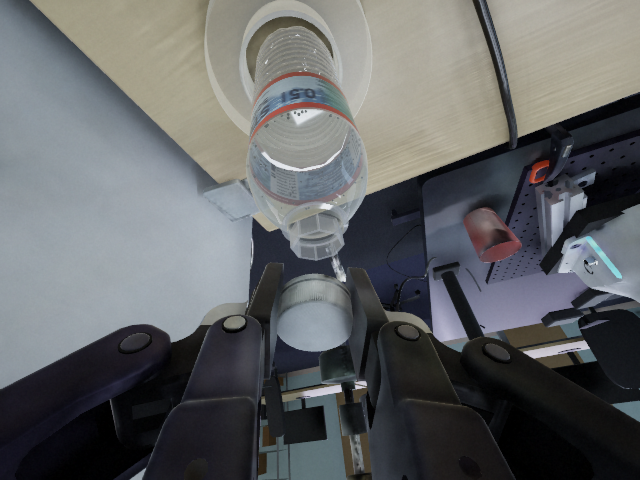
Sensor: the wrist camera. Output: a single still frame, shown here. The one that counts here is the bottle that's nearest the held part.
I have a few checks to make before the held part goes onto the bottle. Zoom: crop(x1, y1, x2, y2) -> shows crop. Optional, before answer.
crop(240, 140, 430, 330)
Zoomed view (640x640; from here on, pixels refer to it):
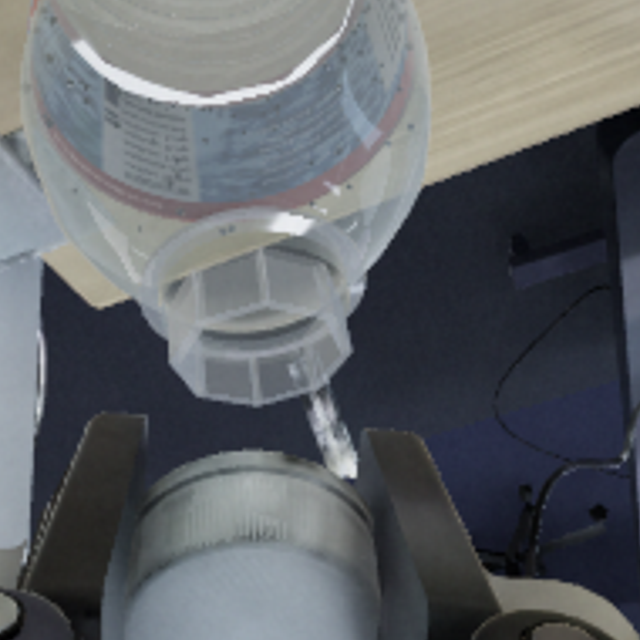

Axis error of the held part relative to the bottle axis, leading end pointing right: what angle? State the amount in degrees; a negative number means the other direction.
4

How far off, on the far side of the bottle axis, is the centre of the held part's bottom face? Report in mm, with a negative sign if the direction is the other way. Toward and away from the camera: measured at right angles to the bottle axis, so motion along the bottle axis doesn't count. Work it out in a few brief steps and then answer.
Leading end at (252, 546), bottle at (262, 357)
Gap along the axis ≈ 23.9 mm
Pushed straight on, it lands at (233, 373)
Its miss has a component of 12.1 px away from the camera
Scale that way ≈ 4.38 px/mm
Offset = 12.1 / 4.38 = 2.8 mm
Final answer: 2.8

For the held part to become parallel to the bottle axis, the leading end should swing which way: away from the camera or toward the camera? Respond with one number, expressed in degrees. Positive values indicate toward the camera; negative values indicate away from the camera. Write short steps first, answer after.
If it were straight, the held part would be seen about 67° from end-on
It's seen about 46° from end-on
Its tail end leans 67 - 46 = 21° toward the camera, so its leading end points away from the camera
Final answer: 21
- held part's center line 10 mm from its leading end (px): (251, 618)
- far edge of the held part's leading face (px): (259, 630)
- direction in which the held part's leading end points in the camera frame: [-0.02, -0.53, 0.85]
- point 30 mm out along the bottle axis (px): (291, 585)
